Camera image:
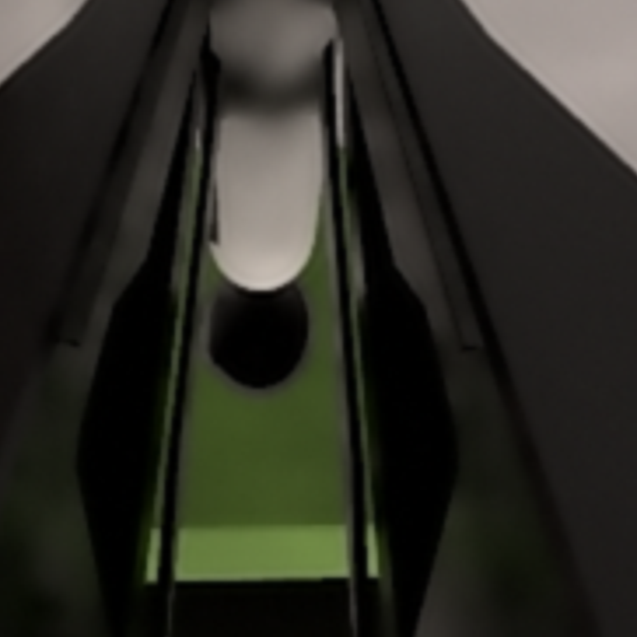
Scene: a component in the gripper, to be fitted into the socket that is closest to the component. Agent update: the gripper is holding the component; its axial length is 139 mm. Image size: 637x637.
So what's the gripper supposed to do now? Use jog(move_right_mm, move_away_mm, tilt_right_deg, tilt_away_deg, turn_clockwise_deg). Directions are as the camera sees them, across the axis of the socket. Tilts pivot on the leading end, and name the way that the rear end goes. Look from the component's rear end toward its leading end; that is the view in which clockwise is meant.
jog(0.0, -2.4, 0, 2, 0)

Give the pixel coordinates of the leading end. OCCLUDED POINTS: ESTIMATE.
(261, 229)

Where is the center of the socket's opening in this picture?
(257, 324)

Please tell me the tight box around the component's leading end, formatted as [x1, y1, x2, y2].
[208, 171, 314, 293]

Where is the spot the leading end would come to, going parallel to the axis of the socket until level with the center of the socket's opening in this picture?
(258, 308)

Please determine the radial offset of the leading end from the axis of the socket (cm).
0.2 cm
